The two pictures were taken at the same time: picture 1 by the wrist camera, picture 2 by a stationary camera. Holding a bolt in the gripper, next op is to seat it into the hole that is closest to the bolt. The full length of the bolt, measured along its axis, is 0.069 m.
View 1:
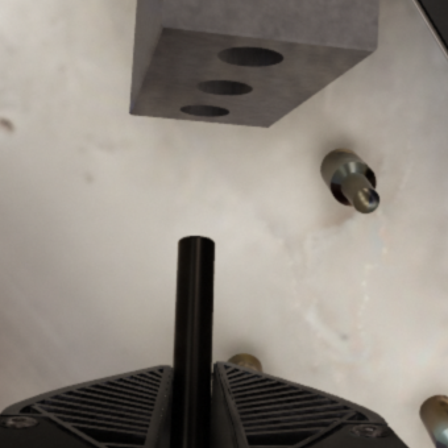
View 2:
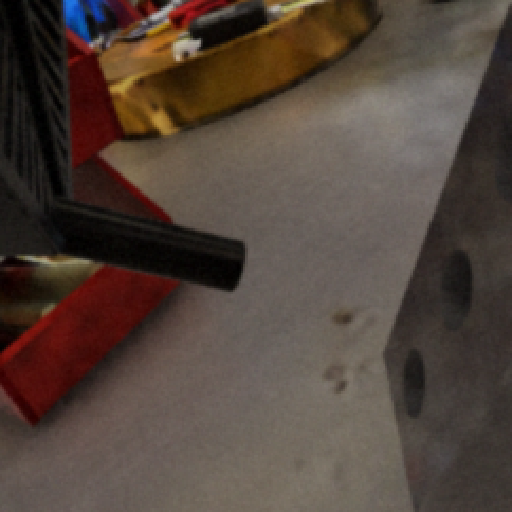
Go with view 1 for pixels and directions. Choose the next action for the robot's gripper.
Swing the bolt's tail end 13.0° farther from the camera, pivoting on its leading end. Shift the bolt 4.2 mm right. Then guide it straight in.
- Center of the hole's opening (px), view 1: (224, 88)
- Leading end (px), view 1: (196, 240)
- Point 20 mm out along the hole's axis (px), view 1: (219, 177)
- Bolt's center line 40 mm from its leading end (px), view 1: (190, 430)
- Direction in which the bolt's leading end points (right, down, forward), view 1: [0.03, -0.95, 0.31]
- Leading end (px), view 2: (239, 267)
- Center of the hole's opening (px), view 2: (455, 290)
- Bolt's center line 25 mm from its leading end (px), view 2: (79, 230)
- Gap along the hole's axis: 34.2 mm
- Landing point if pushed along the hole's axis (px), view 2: (447, 277)
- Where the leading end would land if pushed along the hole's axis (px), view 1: (205, 87)

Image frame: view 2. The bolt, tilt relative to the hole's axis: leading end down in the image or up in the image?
Down

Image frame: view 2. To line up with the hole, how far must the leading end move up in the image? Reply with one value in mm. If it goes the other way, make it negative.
-2.0
